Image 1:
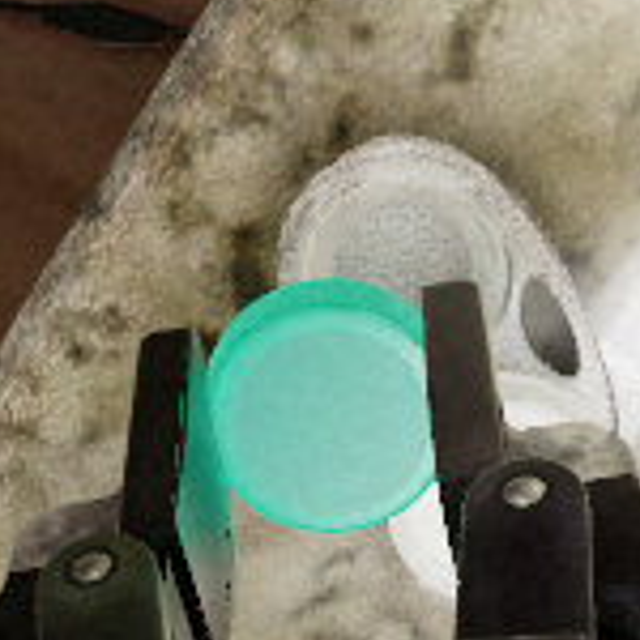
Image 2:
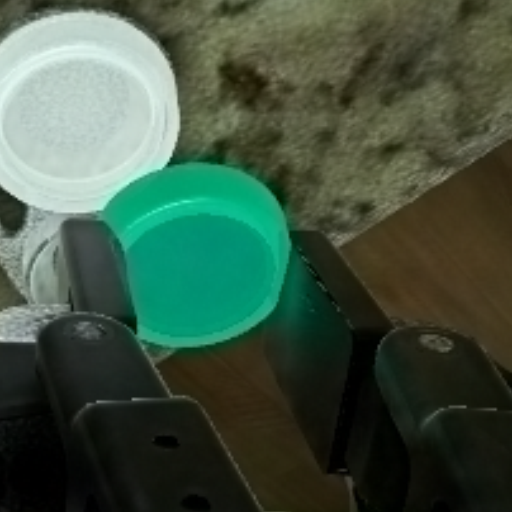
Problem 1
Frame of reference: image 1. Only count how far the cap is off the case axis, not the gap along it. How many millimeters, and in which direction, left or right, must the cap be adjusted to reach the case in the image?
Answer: 9.3 mm, right
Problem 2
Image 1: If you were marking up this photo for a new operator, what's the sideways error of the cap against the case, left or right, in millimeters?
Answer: Left, 9.3 mm
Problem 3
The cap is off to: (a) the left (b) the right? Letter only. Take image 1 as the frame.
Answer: a
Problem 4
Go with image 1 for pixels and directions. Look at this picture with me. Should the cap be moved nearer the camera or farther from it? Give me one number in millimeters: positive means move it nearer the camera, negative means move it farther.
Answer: +13.9 mm
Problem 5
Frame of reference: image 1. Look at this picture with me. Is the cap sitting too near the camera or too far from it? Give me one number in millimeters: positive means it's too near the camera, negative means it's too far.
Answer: -13.9 mm
